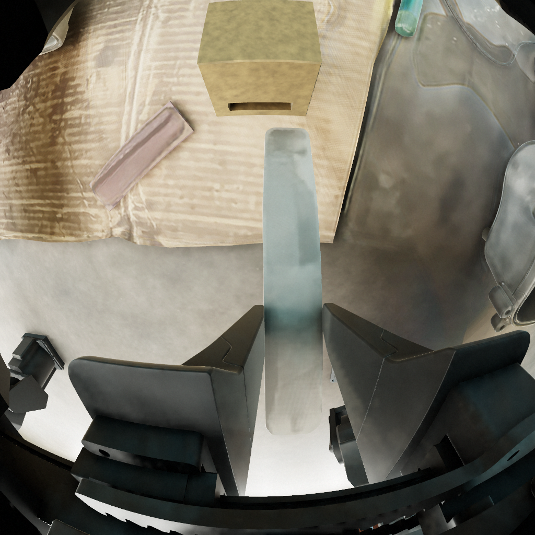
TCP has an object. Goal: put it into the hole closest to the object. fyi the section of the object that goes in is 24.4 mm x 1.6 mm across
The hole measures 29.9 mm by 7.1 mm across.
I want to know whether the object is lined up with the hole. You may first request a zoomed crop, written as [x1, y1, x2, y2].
[140, 60, 410, 330]
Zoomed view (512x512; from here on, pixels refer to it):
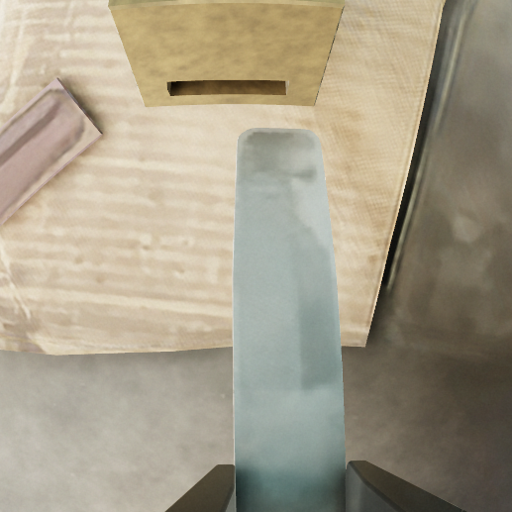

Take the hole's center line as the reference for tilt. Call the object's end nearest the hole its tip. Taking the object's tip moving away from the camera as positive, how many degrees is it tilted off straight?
11°

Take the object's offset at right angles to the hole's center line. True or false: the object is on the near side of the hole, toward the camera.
False

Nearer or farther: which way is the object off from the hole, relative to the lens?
Farther

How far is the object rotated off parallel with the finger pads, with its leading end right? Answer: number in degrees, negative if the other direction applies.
1

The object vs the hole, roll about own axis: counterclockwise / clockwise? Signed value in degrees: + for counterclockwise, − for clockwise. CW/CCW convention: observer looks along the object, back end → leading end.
-1

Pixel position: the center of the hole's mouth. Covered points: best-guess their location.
(227, 87)

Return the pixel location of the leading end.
(279, 129)

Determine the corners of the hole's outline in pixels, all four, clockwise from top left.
(165, 81), (289, 81), (287, 95), (169, 96)

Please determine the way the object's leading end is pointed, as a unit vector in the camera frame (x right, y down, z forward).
[-0.01, -0.99, 0.14]

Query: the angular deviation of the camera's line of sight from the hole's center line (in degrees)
58 deg

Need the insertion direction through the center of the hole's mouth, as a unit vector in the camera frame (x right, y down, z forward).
[0.00, -1.00, -0.05]

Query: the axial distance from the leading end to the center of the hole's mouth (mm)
2.8 mm

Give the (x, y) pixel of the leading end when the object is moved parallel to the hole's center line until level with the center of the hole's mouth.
(279, 120)
